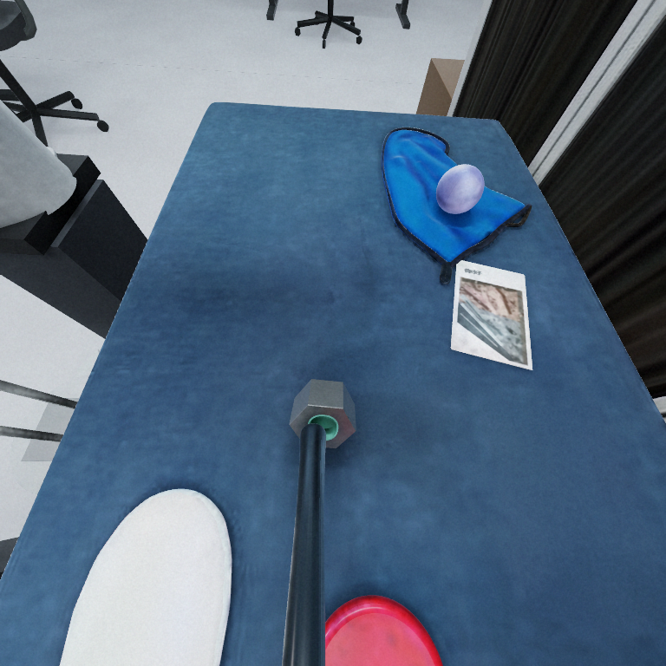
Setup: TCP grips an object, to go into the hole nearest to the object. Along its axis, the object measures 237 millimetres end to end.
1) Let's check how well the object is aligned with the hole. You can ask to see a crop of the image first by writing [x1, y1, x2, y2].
[220, 410, 390, 580]
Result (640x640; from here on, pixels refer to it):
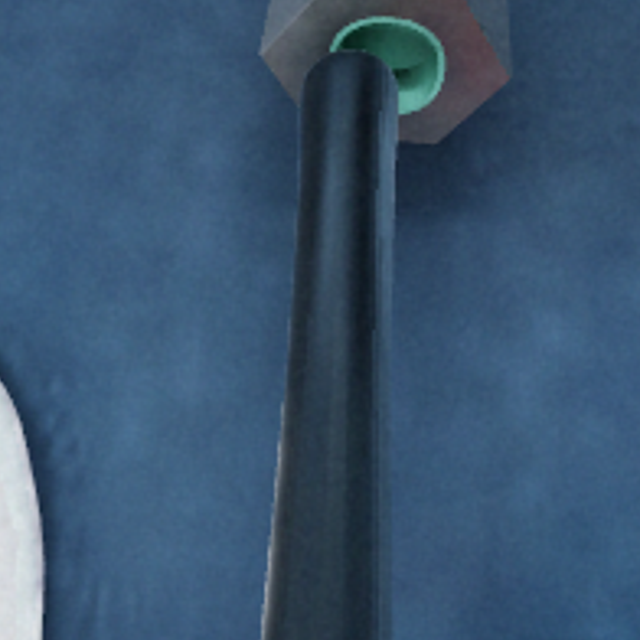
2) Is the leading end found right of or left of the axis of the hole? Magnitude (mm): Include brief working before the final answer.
Leading end at (350, 84), hole at (386, 67)
Gap along the axis ≈ 3.1 mm
Pushed straight in, it lands at (351, 72)
Its miss has a component of 34.2 px left
Scale that way ≈ 4.79 px/mm
Offset = 34.2 / 4.79 = 7.1 mm
Final answer: 7.1 mm left
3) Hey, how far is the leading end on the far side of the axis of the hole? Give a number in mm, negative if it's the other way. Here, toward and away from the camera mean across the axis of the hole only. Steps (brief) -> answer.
Leading end at (350, 84), hole at (386, 67)
Gap along the axis ≈ 3.1 mm
Pushed straight in, it lands at (351, 72)
Its miss has a component of 7.1 px away from the camera
Scale that way ≈ 3.33 px/mm
Offset = 7.1 / 3.33 = 2.1 mm
Final answer: 2.1
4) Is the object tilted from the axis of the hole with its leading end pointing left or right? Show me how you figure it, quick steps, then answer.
Leading end at (350, 84)
50 mm back along its center line: (340, 329)
If it were straight, that would be at (323, 333)
The difference has a component of 16.1 px right
At about 6.14 px/mm, that's 16.1 / 6.14 = 2.6 mm
Its tail end leans asin(2.6 / 50) = 3° that way, so its leading end points left
Final answer: left
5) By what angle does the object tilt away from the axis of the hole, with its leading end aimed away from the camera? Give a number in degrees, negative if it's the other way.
1
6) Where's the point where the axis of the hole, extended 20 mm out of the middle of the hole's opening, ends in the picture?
(380, 151)
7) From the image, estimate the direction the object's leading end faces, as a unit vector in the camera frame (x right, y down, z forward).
[-0.03, -0.47, 0.88]
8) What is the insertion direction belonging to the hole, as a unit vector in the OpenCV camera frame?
[0.02, -0.49, 0.87]
